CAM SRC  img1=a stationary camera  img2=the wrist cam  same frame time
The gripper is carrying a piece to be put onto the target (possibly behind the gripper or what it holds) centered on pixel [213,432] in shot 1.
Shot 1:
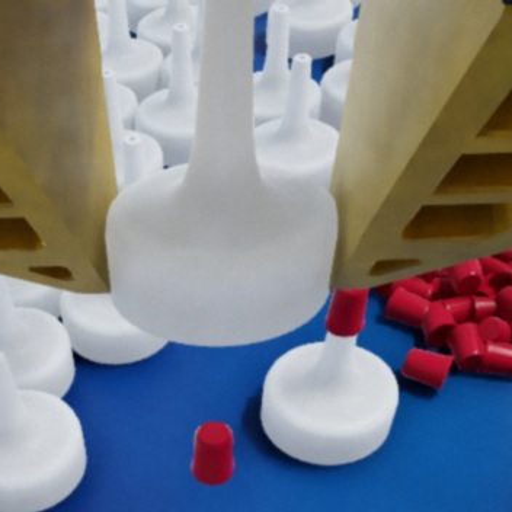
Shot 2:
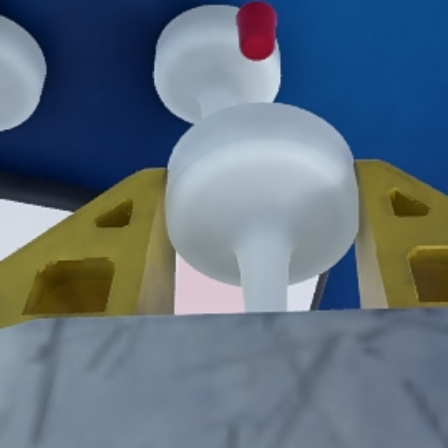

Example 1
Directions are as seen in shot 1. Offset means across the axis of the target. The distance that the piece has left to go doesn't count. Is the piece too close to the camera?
Yes.
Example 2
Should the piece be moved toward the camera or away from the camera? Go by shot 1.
away from the camera
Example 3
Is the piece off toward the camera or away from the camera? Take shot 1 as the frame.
toward the camera
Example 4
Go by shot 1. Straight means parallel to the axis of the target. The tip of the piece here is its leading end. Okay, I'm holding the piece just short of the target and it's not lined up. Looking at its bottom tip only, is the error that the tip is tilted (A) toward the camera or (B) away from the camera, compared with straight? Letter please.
A
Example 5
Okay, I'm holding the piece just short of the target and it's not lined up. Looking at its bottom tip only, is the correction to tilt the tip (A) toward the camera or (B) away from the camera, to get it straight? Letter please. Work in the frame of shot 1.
B
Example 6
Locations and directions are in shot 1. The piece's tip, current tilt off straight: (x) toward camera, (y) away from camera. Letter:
x
